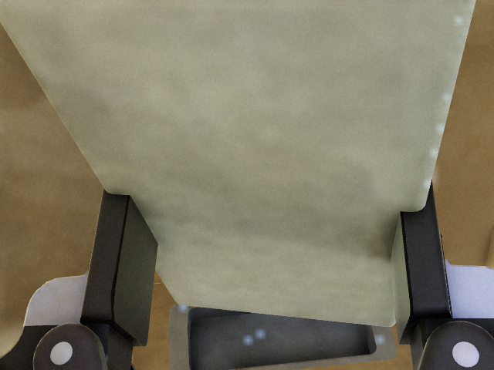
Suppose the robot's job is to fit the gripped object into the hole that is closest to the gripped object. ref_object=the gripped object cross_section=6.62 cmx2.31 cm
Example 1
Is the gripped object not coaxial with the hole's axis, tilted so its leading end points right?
Yes
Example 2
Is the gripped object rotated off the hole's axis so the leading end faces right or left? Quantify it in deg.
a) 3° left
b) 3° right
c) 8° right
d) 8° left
c
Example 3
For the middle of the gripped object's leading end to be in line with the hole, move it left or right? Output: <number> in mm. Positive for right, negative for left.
+0.4
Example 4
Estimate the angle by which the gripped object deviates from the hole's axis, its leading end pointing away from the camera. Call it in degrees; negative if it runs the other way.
+2
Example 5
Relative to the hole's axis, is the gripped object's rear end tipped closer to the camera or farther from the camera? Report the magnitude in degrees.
2° closer
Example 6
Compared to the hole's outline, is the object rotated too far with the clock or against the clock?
with
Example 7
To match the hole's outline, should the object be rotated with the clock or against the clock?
against
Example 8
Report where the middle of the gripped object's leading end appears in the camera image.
[285, 282]
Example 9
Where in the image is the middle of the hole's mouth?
[280, 330]
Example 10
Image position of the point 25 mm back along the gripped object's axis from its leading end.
[278, 244]
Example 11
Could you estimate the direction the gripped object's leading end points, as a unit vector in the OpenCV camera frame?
[0.13, 0.55, 0.82]
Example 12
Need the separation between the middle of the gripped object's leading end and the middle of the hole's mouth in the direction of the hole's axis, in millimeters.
40.4
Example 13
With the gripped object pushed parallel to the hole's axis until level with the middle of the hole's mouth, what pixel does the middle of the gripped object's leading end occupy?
[279, 329]
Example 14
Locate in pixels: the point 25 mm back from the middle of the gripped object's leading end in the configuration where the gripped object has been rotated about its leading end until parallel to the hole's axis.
[291, 242]
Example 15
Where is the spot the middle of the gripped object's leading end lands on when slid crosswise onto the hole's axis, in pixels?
[287, 283]
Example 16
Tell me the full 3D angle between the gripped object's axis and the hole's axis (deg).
8
